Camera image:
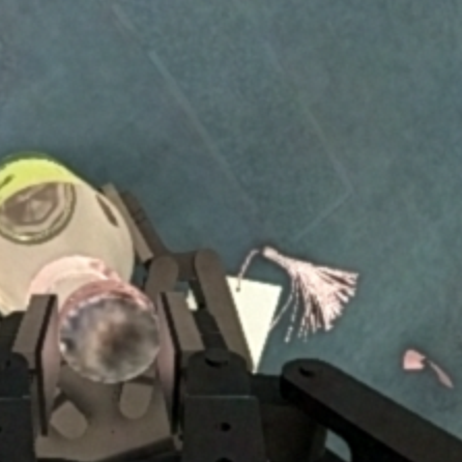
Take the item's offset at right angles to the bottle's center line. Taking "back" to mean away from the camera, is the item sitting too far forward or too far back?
too far back
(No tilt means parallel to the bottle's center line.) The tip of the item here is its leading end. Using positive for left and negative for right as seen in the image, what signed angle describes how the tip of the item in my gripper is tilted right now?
-10°
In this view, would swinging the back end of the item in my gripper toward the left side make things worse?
Yes
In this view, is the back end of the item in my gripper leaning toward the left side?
Yes
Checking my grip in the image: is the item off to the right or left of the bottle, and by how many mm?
Right, 6 mm
